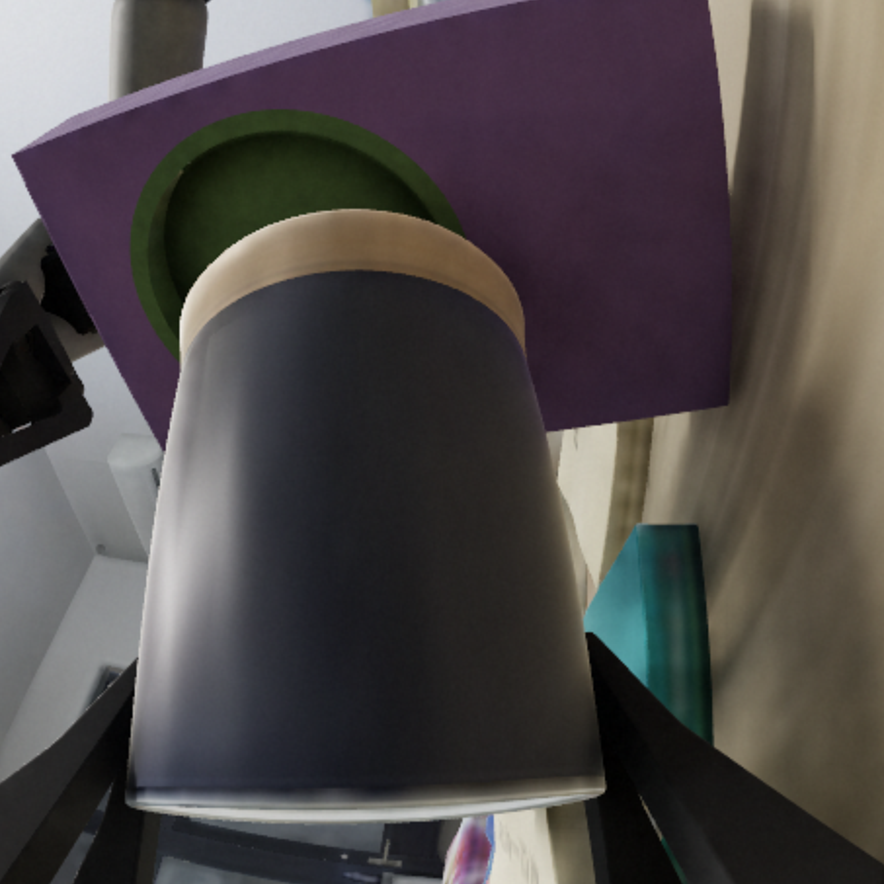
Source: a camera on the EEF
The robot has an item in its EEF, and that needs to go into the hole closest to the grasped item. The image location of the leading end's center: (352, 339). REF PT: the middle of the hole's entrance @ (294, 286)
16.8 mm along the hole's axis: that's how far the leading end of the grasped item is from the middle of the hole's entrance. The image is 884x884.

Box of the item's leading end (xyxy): [185, 205, 516, 433]
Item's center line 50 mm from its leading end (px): (358, 531)
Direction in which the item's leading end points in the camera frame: [0.01, -0.76, 0.65]
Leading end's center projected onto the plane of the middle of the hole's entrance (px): (362, 303)
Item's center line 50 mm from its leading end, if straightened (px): (310, 490)

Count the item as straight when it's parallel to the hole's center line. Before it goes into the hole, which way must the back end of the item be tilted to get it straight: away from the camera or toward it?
The back end must be tilted 11° toward the camera.

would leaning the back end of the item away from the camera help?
no

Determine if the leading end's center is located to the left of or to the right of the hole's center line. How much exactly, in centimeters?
Right, 1.81 cm

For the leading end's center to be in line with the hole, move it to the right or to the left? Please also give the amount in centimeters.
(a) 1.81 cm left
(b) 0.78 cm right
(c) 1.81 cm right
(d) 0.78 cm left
a

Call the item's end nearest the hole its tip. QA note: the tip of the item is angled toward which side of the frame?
Left

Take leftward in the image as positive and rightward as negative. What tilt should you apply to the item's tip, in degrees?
-14°
